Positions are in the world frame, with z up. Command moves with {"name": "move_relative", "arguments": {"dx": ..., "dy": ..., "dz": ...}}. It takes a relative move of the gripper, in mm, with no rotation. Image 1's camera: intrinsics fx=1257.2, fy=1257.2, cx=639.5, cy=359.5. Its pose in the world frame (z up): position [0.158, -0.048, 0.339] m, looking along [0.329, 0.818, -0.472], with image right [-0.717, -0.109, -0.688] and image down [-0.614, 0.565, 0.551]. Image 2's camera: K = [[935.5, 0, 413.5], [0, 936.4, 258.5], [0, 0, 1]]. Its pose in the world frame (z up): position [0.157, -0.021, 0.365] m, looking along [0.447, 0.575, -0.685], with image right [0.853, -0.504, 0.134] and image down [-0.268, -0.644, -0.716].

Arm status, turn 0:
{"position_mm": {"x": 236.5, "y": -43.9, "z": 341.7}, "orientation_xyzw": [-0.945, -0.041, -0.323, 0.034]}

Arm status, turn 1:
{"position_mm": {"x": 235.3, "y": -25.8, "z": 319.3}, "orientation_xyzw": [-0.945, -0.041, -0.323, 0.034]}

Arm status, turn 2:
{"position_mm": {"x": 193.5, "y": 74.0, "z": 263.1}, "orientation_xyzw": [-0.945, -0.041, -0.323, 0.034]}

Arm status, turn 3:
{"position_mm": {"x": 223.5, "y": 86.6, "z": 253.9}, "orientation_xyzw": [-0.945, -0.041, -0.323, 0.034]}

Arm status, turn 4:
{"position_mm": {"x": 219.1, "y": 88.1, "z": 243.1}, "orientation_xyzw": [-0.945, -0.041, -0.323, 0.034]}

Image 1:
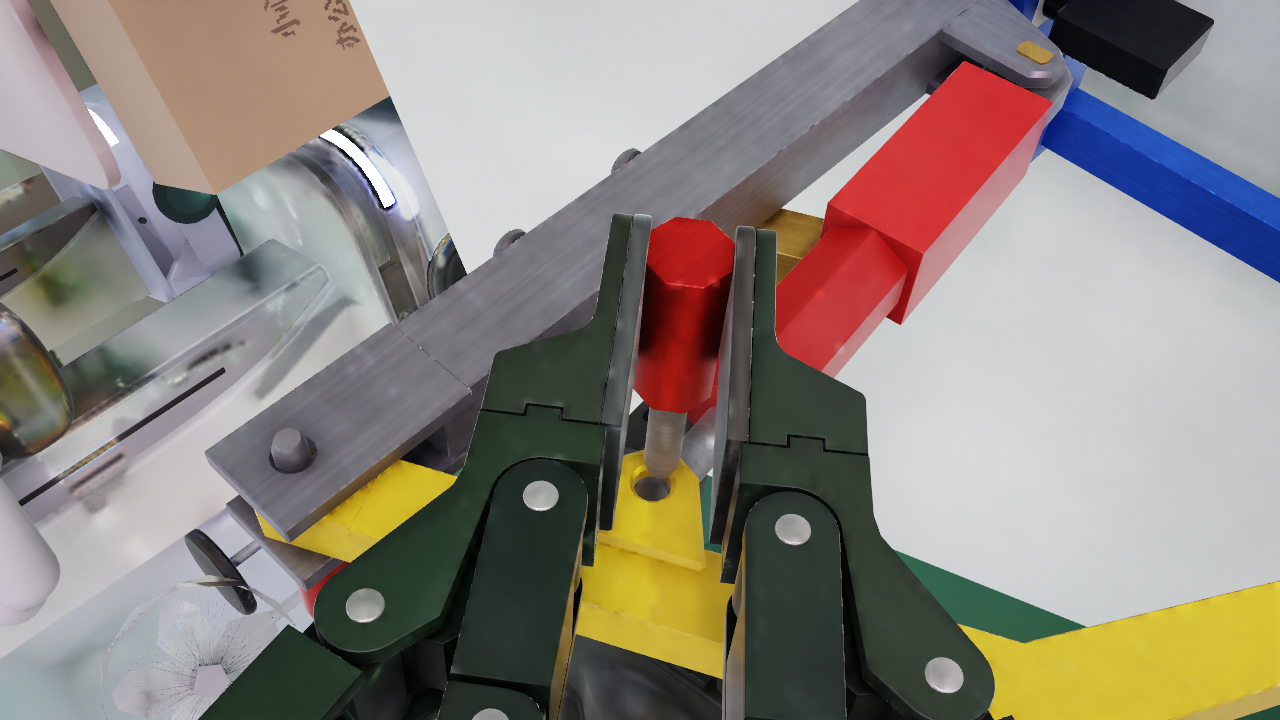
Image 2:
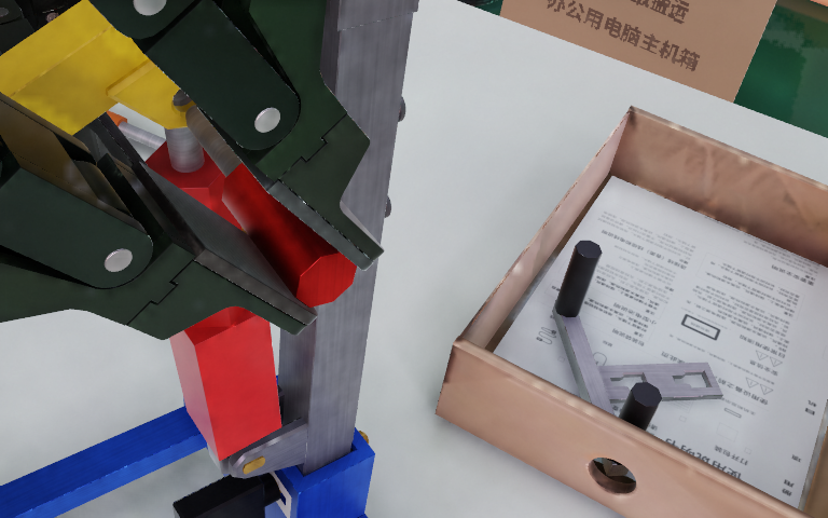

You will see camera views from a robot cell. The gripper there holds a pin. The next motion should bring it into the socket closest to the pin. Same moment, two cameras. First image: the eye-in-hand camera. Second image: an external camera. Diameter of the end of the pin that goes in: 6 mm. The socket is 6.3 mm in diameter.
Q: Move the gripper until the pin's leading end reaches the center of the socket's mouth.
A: {"name": "move_relative", "arguments": {"dx": -0.6, "dy": 2.2, "dz": 2.2}}
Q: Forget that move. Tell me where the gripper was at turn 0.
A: {"x": 236.5, "y": -43.9, "z": 341.7}
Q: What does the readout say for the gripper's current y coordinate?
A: 88.1
